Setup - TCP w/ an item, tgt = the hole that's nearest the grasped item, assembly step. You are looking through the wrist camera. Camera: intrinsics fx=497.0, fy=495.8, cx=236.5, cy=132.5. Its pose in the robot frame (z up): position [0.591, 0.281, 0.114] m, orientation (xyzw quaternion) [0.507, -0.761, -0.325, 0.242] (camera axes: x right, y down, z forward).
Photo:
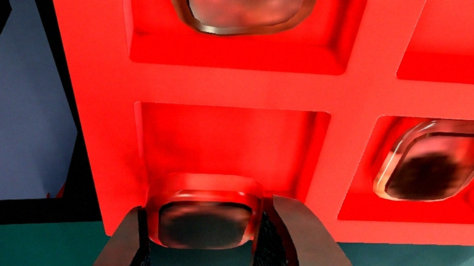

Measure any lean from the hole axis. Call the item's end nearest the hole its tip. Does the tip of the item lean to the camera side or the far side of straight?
It leans to the camera side, by 9°.
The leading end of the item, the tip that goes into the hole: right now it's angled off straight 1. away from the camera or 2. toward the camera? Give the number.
2
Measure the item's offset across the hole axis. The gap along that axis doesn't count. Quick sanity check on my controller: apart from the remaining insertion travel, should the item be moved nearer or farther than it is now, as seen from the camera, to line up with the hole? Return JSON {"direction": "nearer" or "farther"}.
{"direction": "nearer"}
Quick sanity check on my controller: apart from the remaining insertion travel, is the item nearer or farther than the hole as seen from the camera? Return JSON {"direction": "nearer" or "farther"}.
{"direction": "farther"}
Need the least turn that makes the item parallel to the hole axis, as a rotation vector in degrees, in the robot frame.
[4, 8, 0]
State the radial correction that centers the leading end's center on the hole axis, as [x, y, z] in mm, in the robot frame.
[2.7, -9.3, 0.0]
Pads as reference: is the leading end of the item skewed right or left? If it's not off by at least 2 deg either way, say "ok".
ok
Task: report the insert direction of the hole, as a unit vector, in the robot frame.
[0.00, 0.00, -1.00]
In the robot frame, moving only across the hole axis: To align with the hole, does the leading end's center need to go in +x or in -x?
+x
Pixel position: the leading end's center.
(203, 199)
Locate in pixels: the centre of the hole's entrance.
(228, 169)
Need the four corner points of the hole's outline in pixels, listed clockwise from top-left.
(133, 102), (338, 112), (298, 219), (141, 215)
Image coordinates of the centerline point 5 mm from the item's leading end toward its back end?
(203, 214)
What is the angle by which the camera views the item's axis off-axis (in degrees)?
64 deg
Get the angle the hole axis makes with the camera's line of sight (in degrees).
52 deg
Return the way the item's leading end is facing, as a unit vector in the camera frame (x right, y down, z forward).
[-0.03, -0.83, 0.55]
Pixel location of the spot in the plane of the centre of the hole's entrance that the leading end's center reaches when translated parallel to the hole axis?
(203, 182)
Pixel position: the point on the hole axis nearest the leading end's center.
(229, 186)
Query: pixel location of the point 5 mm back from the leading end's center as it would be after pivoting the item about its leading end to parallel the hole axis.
(203, 213)
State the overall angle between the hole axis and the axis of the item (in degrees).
9 deg
